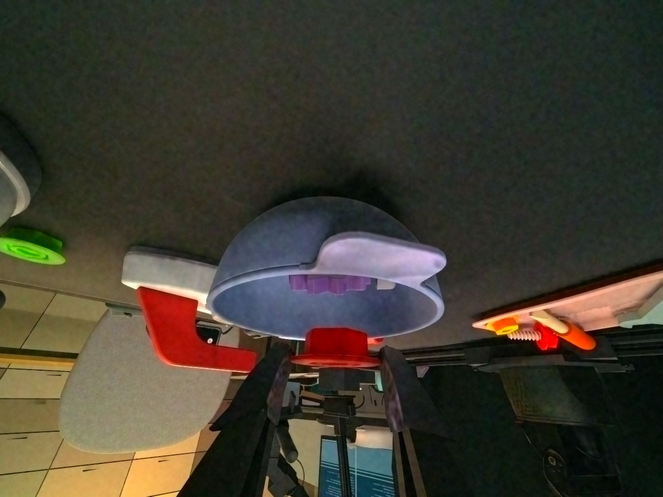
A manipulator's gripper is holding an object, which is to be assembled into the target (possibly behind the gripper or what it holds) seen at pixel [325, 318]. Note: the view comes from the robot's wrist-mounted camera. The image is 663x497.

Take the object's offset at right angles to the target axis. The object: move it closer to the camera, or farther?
Farther

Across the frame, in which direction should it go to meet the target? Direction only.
left

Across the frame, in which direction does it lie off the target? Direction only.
right
